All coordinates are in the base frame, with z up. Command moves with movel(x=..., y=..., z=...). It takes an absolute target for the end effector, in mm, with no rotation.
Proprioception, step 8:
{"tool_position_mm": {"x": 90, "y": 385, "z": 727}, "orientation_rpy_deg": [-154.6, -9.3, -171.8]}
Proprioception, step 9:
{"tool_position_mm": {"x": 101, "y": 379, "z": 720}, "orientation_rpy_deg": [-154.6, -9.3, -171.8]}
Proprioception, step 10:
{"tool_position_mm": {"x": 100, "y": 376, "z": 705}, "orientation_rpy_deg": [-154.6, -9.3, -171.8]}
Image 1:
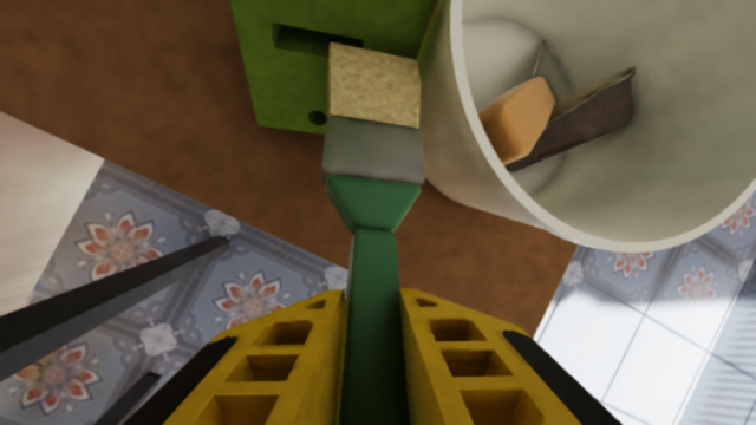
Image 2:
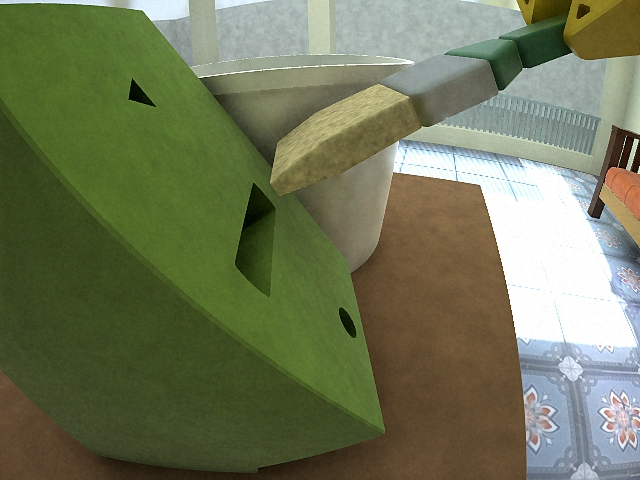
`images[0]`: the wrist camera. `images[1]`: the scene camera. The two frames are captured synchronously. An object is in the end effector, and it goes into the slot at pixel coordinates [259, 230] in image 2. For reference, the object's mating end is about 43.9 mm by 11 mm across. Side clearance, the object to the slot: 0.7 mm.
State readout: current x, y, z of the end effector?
{"x": 100, "y": 376, "z": 705}
